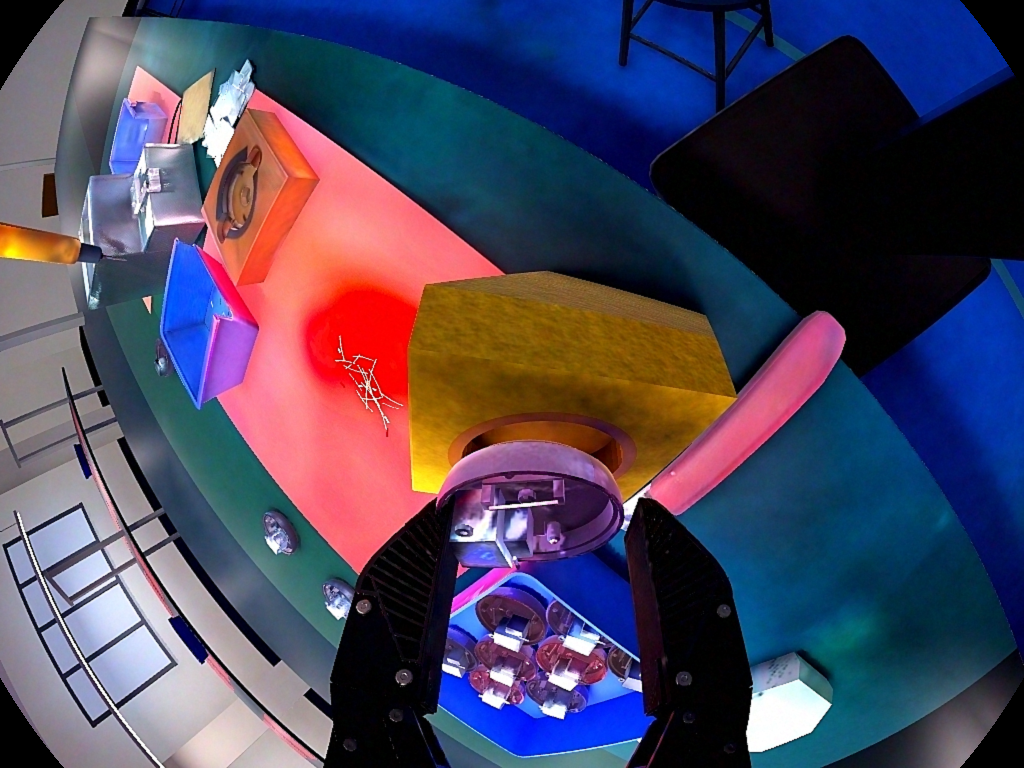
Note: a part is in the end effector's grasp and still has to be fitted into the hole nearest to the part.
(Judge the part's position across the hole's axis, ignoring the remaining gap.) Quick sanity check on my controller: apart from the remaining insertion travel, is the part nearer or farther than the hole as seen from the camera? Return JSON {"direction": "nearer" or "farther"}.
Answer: {"direction": "nearer"}

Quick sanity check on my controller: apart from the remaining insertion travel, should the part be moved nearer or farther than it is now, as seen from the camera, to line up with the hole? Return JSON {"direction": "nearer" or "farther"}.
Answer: {"direction": "farther"}

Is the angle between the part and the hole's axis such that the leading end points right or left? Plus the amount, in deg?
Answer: Right, 1 degree

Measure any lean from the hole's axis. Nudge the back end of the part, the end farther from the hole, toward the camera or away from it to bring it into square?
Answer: Away from it

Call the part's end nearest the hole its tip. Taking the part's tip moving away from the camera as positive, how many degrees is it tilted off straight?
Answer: 11°

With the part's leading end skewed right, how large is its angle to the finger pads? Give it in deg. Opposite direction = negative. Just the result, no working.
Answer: 0

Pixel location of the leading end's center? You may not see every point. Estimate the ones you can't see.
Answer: [530, 486]

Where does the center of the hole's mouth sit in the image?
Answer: [542, 463]

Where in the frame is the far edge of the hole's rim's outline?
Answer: [541, 493]

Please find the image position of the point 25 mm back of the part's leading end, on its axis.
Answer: [528, 549]

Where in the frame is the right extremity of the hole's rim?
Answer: [622, 461]

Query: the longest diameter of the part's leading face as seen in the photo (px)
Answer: 155 px

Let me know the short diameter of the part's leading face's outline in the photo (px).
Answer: 86 px

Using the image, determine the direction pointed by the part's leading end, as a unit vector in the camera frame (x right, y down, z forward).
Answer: [0.05, -0.67, 0.74]

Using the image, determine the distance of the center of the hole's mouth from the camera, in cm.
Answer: 16.5 cm

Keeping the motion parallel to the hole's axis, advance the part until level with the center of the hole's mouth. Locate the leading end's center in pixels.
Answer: [530, 451]

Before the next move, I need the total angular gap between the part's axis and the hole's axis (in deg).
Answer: 11 degrees
